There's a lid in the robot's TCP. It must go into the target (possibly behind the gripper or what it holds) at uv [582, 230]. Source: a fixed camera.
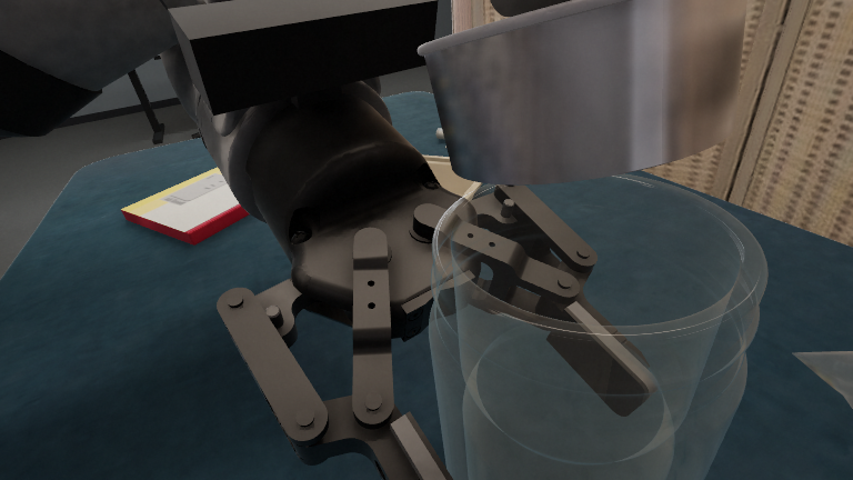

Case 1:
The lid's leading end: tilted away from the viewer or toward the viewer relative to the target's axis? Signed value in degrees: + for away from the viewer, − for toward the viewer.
-6

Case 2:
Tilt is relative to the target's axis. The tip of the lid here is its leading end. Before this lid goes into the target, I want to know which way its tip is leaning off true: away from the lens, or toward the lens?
Toward the lens

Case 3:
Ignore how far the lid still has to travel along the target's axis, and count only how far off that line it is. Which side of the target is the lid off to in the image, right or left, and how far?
Left, 2 mm

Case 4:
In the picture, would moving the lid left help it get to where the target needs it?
No

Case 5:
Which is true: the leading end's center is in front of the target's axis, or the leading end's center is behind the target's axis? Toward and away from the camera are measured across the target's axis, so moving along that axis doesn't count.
behind

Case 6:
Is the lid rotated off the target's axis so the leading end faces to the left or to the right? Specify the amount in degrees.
9 deg right

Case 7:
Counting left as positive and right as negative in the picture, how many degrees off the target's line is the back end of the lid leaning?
9°
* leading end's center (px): [577, 140]
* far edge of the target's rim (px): [586, 175]
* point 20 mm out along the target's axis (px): [592, 134]
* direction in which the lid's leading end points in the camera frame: [0.23, 0.90, 0.38]
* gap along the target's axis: 18 mm
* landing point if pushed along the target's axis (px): [570, 226]
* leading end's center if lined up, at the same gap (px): [591, 143]
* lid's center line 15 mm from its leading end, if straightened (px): [584, 53]
